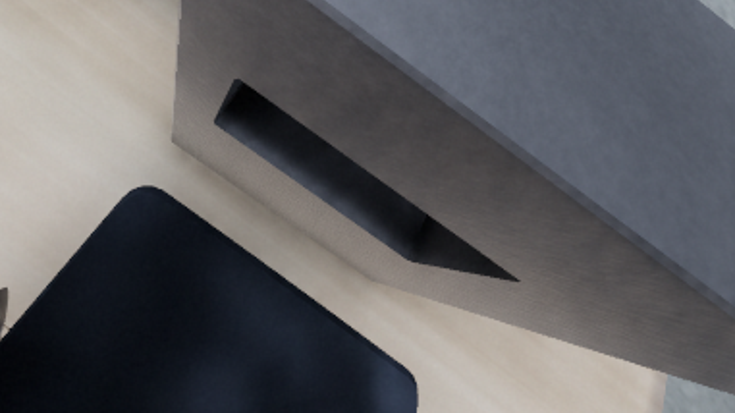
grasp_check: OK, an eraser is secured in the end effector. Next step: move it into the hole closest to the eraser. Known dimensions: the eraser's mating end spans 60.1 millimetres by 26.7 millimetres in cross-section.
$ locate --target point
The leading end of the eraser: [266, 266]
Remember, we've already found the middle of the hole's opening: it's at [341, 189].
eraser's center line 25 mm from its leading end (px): [187, 396]
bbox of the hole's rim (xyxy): [212, 76, 523, 283]
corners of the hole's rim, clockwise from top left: [235, 76], [523, 283], [409, 262], [212, 122]
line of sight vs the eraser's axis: 89 degrees
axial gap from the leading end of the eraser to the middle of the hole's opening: 0.021 m
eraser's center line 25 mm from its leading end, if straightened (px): [190, 401]
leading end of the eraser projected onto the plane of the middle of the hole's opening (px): [317, 174]
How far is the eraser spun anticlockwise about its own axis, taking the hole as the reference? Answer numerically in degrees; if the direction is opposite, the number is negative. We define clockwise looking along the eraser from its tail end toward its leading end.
-4
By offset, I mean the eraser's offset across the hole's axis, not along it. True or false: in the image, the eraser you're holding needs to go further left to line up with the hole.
False
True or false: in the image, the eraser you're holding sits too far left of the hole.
True
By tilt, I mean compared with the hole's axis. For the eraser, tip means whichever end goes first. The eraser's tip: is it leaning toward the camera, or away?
toward
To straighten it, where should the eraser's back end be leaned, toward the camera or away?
It should be leaned toward the camera.
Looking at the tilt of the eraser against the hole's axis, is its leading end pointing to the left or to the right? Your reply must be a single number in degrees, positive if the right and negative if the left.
2
